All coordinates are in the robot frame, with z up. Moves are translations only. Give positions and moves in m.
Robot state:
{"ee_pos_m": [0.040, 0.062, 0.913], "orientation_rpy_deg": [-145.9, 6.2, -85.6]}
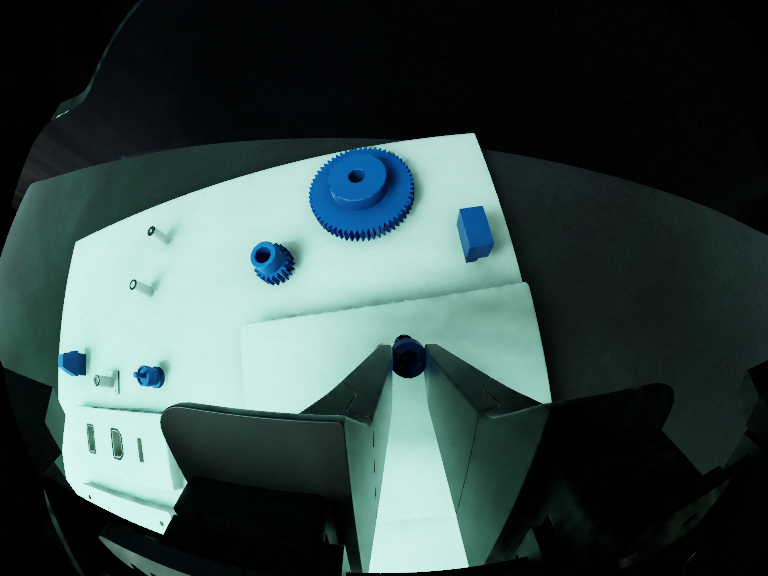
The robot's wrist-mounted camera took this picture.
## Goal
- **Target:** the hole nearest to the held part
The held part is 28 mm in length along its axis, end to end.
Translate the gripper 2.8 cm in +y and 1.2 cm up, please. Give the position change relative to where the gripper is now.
[0.000, 0.028, 0.012]
